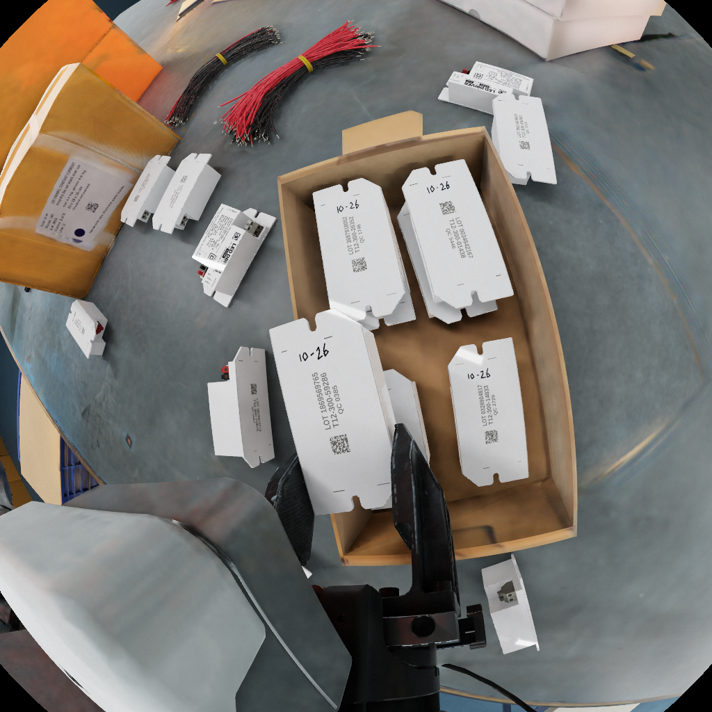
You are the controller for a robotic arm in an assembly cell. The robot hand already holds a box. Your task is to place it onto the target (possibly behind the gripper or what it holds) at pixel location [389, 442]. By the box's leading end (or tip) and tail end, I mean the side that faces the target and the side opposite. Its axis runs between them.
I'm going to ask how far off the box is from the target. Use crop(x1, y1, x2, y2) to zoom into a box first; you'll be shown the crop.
crop(170, 230, 530, 590)
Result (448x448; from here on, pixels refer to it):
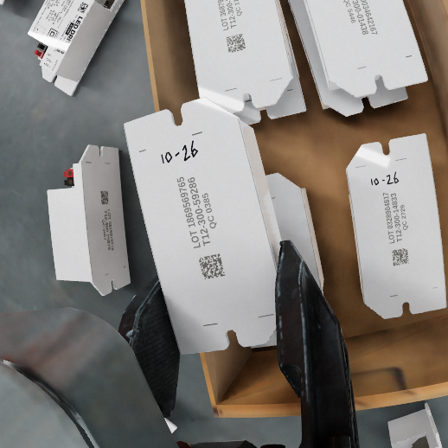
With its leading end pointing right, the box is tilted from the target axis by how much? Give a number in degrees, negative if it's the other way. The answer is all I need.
-0.8
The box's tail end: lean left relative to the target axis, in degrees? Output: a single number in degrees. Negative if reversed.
-0.8
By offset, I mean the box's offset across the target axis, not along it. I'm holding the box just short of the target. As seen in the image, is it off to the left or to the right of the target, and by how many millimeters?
To the left, 13.8 mm
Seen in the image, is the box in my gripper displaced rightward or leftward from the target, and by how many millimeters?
Leftward, 13.8 mm
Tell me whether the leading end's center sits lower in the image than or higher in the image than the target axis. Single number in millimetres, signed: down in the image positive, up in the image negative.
-24.2
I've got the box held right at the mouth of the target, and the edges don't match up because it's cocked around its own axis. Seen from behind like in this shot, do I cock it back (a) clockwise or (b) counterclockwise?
a
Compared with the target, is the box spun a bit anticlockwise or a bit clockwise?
anticlockwise
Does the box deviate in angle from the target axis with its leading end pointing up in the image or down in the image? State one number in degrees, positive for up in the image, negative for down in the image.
-0.3
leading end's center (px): (223, 221)
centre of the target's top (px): (273, 263)
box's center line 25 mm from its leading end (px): (204, 229)
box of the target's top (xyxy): [217, 173, 326, 347]
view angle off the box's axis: 16.0°
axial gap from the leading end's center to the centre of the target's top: 37.2 mm
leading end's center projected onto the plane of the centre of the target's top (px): (245, 212)
